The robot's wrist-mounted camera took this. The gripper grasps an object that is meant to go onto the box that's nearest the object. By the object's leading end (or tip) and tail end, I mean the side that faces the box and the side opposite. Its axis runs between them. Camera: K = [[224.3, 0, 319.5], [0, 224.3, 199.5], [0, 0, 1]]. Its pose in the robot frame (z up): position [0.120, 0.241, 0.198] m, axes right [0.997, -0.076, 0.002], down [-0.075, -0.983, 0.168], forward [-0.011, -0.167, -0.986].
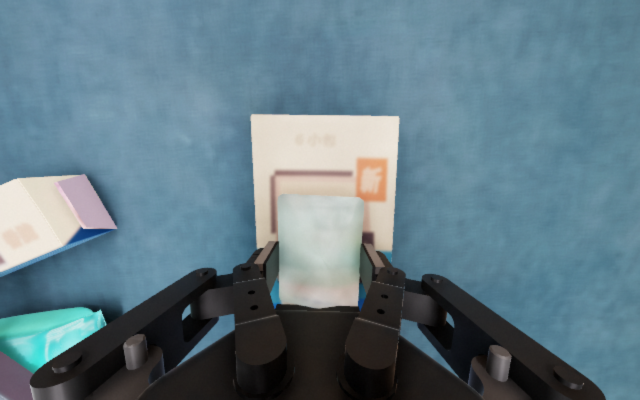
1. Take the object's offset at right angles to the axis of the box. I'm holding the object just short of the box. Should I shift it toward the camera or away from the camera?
I should shift it away from the camera.

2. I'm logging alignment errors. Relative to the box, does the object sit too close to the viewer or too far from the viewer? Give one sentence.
It sits too close to the viewer.

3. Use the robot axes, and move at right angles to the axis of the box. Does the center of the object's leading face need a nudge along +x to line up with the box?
yes

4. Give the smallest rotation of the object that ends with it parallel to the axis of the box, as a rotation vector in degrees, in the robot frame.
[0, 0, 0]

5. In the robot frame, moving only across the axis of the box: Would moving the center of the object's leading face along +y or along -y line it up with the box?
-y

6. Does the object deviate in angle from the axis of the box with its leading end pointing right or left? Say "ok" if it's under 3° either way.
ok

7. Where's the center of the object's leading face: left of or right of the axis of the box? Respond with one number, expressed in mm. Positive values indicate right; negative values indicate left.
-3.5

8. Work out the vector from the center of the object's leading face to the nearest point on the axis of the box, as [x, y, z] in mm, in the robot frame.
[2.8, -12.8, 0.0]

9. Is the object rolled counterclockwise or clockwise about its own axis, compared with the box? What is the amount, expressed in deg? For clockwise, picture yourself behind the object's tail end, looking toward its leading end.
1° clockwise

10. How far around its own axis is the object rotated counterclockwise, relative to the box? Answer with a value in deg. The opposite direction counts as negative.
-1
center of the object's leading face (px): [319, 256]
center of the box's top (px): [324, 270]
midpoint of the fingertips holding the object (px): [319, 257]
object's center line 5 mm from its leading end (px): [319, 259]
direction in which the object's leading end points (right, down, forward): [0.00, -0.16, 0.99]
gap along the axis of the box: 3.7 mm
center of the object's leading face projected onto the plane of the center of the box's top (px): [319, 253]
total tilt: 0°
